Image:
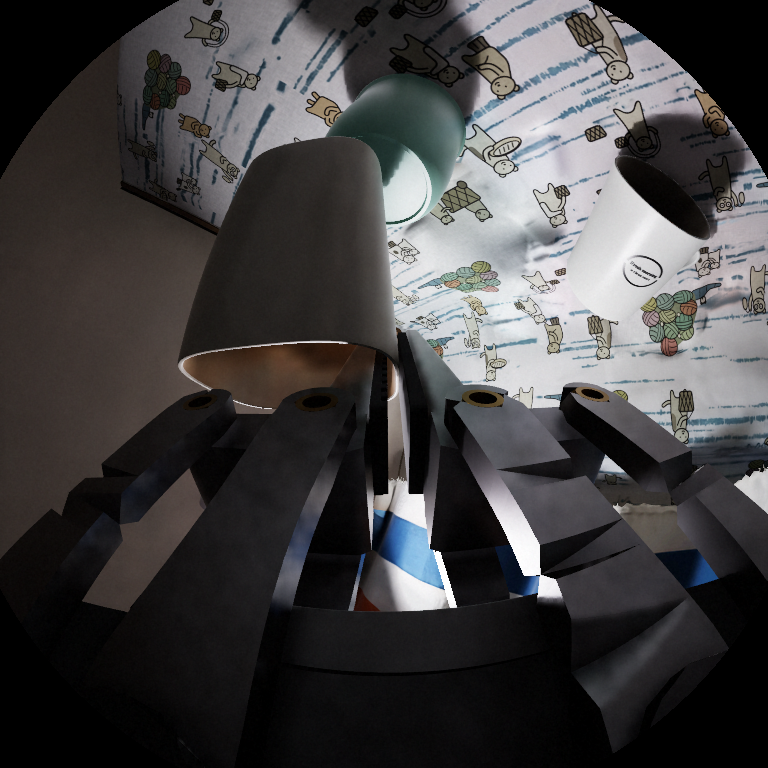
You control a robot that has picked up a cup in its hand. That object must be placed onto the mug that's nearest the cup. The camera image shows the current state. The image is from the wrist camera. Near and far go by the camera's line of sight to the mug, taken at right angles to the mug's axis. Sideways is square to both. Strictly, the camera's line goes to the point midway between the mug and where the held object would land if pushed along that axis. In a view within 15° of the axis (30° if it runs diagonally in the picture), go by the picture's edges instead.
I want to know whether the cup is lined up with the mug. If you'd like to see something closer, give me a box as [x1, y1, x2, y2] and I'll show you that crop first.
[70, 10, 520, 460]
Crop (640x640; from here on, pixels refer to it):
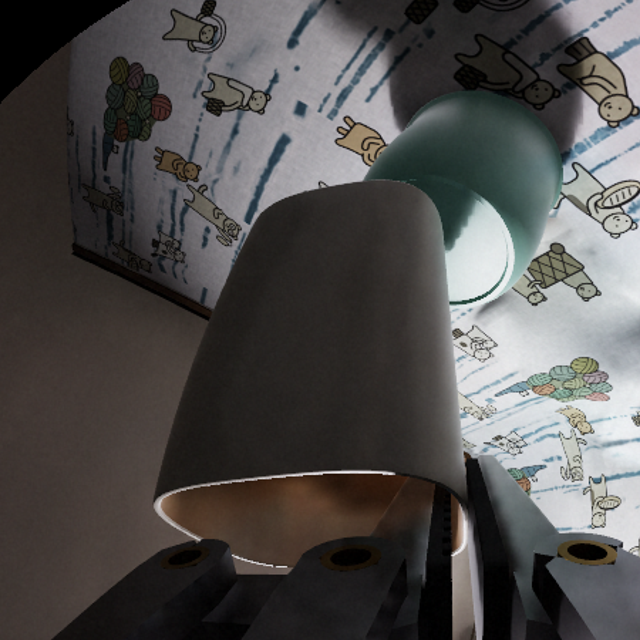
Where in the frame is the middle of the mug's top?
(432, 248)
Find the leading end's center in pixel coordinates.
(352, 258)
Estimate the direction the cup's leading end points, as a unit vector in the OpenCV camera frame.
[-0.04, -0.96, 0.29]
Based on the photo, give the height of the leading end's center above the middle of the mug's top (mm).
22.1 mm
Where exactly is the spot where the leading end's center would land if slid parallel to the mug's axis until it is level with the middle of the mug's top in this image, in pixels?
(375, 226)
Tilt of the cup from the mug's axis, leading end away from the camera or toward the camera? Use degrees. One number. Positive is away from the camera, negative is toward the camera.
9
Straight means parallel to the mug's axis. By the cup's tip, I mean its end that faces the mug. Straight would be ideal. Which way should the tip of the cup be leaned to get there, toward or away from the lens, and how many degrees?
Toward the lens, 9°
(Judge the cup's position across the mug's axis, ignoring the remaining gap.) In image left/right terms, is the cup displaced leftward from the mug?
Yes
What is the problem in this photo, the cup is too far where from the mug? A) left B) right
A
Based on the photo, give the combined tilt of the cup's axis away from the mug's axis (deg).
18 degrees
